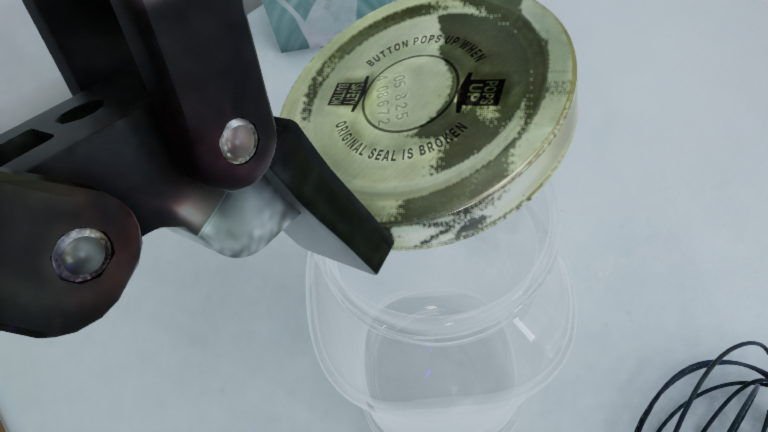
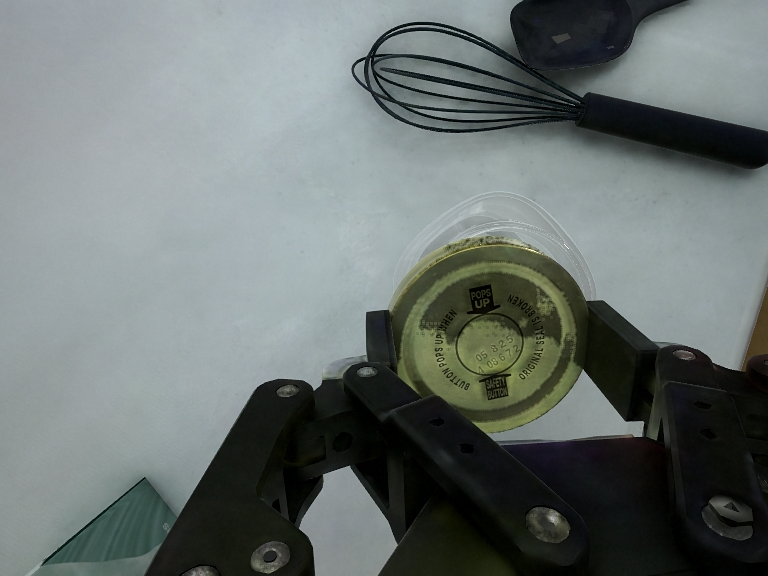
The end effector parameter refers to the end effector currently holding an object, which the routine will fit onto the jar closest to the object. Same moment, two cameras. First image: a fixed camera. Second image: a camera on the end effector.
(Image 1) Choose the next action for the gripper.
Tilt the object's tail end 14° to the right, pivoting on its leading end. Shift the object 13 mm nearer to the camera. Then slide it straight on.
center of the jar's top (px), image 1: (430, 205)
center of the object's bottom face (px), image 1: (424, 122)
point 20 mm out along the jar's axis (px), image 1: (427, 152)
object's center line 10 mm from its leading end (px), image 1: (410, 91)
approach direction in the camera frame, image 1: [0.11, 0.52, 0.85]
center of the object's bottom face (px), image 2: (481, 332)
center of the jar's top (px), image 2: (507, 305)
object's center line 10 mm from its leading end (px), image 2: (488, 344)
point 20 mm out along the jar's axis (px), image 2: (517, 313)
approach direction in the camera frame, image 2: [0.09, -0.10, 0.99]
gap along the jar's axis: 15 mm
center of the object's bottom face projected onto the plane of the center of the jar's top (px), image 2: (477, 324)
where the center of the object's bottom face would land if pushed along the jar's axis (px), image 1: (426, 163)
